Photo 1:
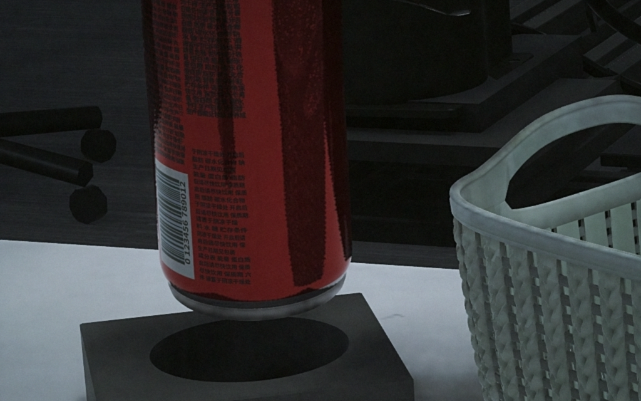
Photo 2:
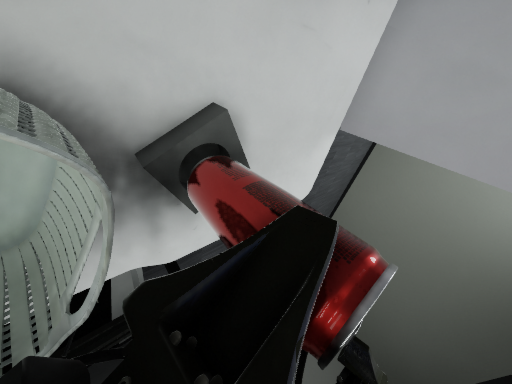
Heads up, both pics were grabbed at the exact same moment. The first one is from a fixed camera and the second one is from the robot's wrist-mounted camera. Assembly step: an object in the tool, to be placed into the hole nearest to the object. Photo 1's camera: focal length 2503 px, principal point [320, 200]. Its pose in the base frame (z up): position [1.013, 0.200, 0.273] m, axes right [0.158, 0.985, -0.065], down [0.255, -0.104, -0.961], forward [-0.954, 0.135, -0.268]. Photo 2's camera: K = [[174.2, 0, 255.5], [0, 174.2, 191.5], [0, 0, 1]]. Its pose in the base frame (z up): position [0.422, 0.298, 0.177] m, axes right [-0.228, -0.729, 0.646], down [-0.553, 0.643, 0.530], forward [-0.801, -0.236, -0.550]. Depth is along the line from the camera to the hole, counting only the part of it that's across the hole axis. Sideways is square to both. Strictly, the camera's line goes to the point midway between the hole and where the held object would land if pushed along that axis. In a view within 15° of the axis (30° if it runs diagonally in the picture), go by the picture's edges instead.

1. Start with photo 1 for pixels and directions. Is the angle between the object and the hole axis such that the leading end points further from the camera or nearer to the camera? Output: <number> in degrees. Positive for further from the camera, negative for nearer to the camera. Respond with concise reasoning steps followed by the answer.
If it were straight, the object would be seen about 73° from end-on
It's seen about 65° from end-on
Its rear end leans 73 - 65 = 8° nearer to the camera, so its leading end points further from the camera
Answer: 8

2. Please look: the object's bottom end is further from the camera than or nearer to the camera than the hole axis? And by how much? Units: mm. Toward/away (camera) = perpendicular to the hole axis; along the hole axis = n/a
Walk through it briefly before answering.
Photo 1: leading end at [257, 283], hole at [249, 348]
Photo 2: leading end at [213, 180], hole at [207, 170]
Let g be the gap along the axis, d the offset away from photo 1's camera, and s the offset to the right in photo 1
s ≈ 3.9 mm
In photo 1 it looks 19.2 mm out along the axis: 0.95 g + 0.32 d = 19.2
In photo 2 it looks 11.5 mm out along the axis: 0.65 g + 0.73 d - 0.21 s = 11.5
Solving: g = 20.7 mm, d = -1.6 mm
Answer: Nearer, 1.6 mm

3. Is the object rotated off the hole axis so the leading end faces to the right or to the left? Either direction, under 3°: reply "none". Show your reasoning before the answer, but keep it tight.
Leading end at [257, 283]
50 mm back along its center line: [249, 129]
If it were straight, that would be at [245, 121]
The difference has a component of 3.5 px to the right
At about 3.4 px/mm, that's 3.5 / 3.4 = 1.0 mm
Its rear end leans asin(1.0 / 50) = 1° that way, so its leading end points to the left
Answer: none
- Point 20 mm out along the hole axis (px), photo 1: [244, 285]
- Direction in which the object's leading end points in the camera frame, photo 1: [0.04, 0.92, 0.40]
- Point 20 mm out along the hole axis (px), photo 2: [216, 179]
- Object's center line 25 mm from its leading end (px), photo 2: [225, 192]
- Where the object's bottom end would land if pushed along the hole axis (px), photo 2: [203, 171]
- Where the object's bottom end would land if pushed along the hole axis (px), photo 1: [262, 348]

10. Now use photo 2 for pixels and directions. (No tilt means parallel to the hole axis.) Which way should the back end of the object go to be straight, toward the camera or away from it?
Away from the camera, by 8°.

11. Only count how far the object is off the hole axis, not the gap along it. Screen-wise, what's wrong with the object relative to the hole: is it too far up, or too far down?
It's too far down on the screen.

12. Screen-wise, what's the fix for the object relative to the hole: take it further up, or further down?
Take it further up on the screen.
